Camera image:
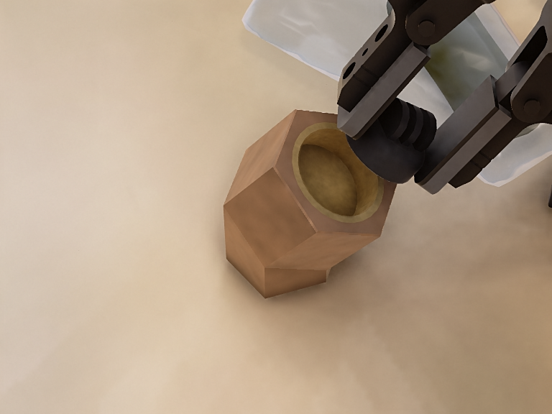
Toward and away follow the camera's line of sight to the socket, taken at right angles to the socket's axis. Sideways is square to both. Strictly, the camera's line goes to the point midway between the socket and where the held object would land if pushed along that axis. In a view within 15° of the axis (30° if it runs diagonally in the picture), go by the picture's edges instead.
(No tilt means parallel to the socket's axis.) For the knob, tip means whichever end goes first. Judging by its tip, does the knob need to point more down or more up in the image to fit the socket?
up

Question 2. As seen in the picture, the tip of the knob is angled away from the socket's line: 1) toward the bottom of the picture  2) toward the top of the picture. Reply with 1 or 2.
1

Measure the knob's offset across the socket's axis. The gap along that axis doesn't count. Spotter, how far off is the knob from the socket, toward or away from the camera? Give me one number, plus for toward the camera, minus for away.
-9.9 mm

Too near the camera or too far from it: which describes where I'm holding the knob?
Too far from it.

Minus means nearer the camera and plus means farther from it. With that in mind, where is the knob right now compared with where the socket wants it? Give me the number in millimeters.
+9.9 mm

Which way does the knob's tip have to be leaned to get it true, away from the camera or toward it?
Away
